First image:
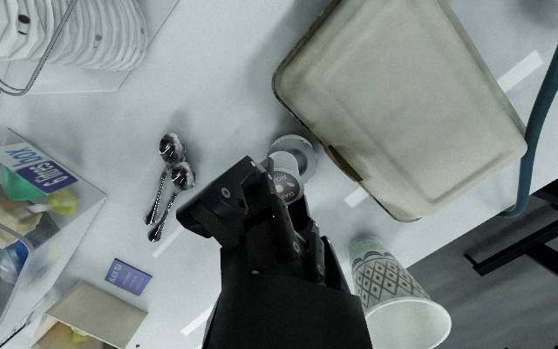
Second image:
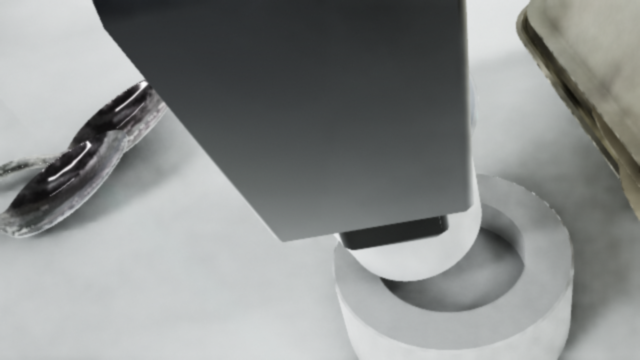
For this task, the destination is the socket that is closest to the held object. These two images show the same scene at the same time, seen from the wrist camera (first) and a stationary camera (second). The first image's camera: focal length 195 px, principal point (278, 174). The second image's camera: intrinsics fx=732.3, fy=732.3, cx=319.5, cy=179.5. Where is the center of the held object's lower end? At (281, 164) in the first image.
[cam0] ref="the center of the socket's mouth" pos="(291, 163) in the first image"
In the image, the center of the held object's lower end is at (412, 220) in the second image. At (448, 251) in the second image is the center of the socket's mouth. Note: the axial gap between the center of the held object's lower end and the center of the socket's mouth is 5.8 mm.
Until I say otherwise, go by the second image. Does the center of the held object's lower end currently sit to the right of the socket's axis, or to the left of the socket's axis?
left
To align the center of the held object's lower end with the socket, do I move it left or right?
right
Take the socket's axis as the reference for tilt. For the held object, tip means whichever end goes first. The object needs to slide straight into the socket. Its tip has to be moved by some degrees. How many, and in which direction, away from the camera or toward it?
10.7 degrees, toward the camera.
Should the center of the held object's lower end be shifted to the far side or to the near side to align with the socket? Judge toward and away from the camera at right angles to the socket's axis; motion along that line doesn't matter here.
near side
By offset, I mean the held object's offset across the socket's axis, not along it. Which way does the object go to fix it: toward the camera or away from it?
Toward the camera, 7 mm.
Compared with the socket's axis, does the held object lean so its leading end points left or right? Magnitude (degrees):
right, 9.7 degrees
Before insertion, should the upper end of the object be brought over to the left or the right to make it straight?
right
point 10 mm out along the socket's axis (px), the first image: (291, 166)
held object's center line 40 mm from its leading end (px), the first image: (279, 185)
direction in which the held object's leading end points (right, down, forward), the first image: [0.09, -0.58, 0.81]
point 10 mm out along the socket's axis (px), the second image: (445, 225)
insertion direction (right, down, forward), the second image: [0.19, 0.73, 0.66]
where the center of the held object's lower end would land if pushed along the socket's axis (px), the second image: (414, 234)
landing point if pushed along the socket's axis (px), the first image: (282, 163)
